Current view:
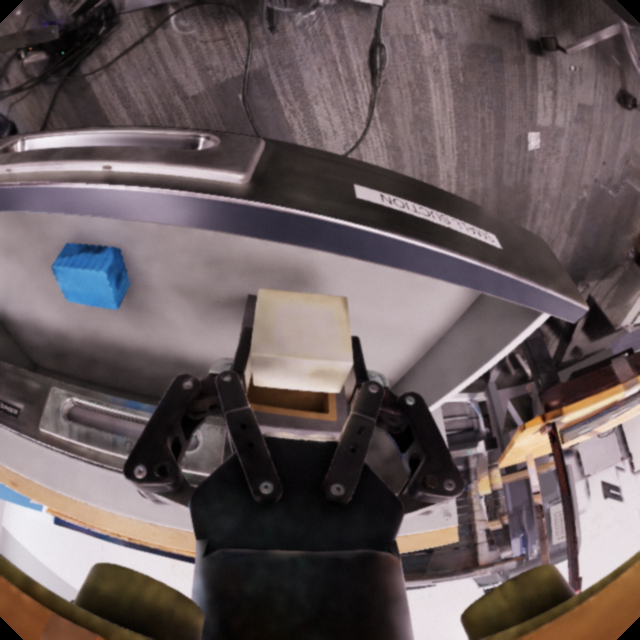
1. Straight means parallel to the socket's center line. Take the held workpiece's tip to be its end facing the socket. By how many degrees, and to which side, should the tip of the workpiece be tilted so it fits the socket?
6° to the left
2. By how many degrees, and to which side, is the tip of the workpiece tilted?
6° to the right
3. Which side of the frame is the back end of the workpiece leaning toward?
Left
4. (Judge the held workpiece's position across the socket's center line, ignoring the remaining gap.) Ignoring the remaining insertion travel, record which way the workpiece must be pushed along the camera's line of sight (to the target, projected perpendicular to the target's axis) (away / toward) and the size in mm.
Toward, 2.5 mm
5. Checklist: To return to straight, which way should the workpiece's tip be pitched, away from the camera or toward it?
The tip should be pitched 5° toward the camera.
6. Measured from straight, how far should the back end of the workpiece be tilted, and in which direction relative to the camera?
5°, away from the camera
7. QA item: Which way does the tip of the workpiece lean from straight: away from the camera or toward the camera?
The tip leans 5° away from the camera.
